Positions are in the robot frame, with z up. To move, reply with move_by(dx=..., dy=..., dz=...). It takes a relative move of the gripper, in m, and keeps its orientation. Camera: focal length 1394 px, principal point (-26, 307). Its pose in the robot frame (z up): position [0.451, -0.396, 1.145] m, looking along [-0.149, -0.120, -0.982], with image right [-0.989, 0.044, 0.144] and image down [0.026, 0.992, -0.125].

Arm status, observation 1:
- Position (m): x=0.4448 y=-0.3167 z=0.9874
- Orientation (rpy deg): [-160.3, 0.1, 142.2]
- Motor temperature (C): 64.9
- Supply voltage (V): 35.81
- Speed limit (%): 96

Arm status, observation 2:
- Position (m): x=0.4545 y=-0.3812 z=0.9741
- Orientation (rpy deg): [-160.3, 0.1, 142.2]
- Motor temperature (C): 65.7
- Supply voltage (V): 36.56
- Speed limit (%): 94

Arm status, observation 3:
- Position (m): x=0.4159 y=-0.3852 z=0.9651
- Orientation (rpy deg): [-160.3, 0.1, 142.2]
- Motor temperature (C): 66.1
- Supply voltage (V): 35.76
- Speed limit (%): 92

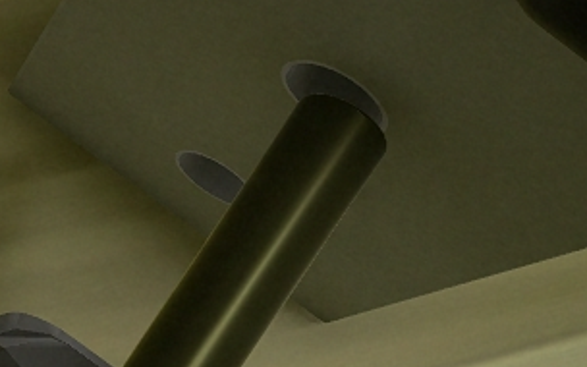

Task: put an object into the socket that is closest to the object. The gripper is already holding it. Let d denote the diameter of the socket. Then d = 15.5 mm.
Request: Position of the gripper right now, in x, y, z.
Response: x=0.4159 y=-0.3852 z=0.9651

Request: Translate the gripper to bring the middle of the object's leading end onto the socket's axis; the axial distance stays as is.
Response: move_by(dx=0.0011, dy=-0.0009, dz=-0.0091)
